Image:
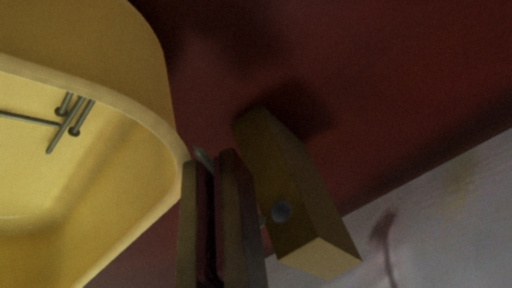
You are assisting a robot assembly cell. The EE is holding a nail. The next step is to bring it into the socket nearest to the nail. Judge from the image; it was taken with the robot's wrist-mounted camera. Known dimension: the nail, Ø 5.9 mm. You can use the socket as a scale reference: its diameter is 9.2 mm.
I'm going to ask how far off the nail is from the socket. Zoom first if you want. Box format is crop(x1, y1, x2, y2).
crop(220, 180, 320, 280)
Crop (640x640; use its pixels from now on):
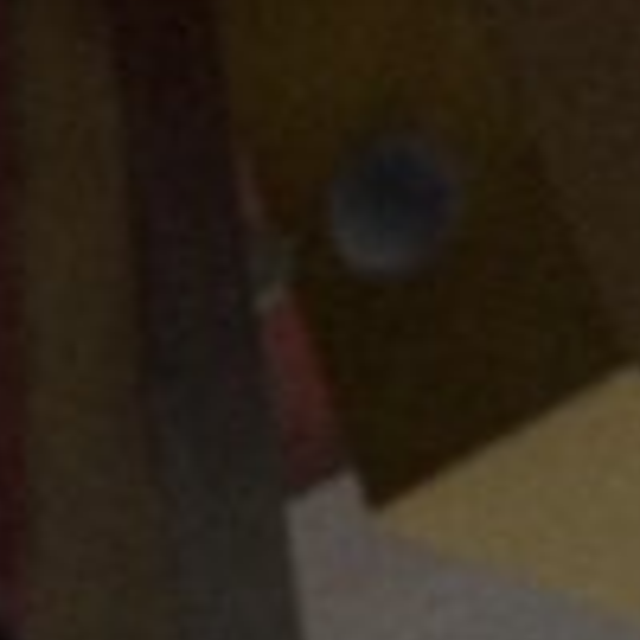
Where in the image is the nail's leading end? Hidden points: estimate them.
[251, 265]
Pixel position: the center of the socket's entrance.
[388, 203]
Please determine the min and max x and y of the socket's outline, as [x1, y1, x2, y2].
[331, 138, 447, 269]
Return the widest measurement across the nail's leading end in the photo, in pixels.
93 px
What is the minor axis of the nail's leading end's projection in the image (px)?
79 px
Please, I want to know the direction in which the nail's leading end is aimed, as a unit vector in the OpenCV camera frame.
[0.34, 0.53, 0.77]
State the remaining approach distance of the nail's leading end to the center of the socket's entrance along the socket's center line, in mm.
12.6 mm
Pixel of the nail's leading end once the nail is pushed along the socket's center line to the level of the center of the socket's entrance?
[349, 314]
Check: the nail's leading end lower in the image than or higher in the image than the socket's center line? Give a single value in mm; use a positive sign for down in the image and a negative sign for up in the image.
7.9
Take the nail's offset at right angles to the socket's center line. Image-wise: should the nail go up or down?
Up
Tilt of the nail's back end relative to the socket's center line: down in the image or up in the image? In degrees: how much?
Can't tell exactly from this view: probably between 32.0 degrees up and 0.0 degrees. A closer look or another angle would help.
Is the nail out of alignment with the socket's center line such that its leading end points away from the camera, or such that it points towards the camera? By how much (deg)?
Hard to tell from this view: somewhere between 20.0 degrees towards and 11.0 degrees away. A closer look or another angle would help.
